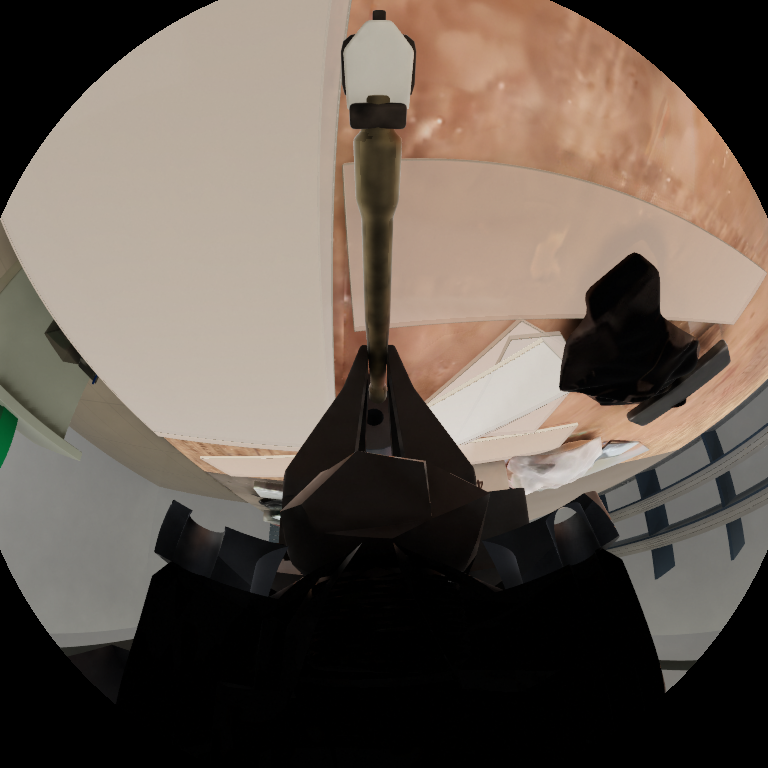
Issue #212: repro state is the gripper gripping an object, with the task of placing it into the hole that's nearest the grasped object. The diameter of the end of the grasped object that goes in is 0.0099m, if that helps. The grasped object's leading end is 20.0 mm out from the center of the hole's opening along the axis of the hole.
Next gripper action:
Swing the object's rear end 4 degrees away from the camera, pivoting on its leading end. Shift the object 2.3 mm left and 2.6 mm towards the camera. Then push it straight in.

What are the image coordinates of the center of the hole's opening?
[373, 417]

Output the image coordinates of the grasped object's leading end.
[377, 396]

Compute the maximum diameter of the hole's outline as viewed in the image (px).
20 px

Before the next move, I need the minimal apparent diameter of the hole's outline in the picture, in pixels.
17 px

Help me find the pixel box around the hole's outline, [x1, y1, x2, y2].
[364, 408, 383, 425]

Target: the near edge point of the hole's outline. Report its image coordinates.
[373, 425]

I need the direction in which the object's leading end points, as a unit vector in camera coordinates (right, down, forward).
[-0.02, 0.51, 0.86]

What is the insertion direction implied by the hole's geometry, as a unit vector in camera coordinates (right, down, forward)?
[-0.03, 0.57, 0.82]

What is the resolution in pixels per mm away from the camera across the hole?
1.4

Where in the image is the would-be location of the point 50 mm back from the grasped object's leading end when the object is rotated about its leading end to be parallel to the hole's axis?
[379, 335]

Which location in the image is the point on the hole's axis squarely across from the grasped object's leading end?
[373, 400]

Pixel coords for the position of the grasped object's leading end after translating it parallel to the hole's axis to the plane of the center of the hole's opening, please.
[377, 413]
